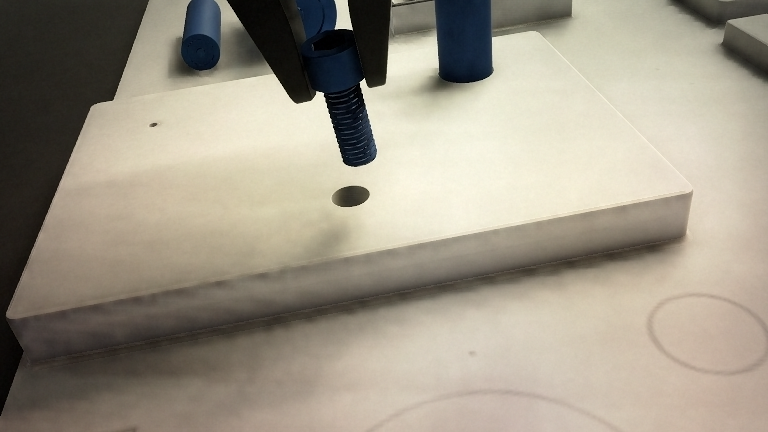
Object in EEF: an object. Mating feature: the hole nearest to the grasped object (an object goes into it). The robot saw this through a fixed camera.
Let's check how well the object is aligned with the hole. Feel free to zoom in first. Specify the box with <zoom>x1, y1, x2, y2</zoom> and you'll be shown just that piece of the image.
<zoom>180, 0, 450, 270</zoom>
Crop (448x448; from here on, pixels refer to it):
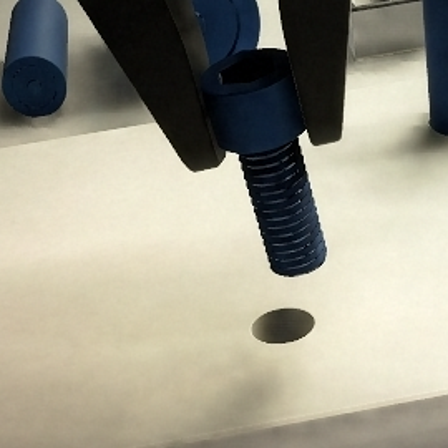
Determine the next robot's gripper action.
Swing the object's back end 5.9° right and 3.1° farther from the camera, pivoting on its lower end. Move the object 4 mm left and 2 mm farther from the camera. Then slide it straight in.
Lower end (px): (299, 261)
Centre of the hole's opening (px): (282, 325)
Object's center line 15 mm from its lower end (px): (273, 166)
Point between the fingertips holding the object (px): (277, 150)
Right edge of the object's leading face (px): (328, 254)
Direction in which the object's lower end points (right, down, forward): [0.20, 0.76, 0.61]
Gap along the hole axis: 11 mm
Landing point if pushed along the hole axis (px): (309, 329)
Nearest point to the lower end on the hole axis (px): (271, 257)
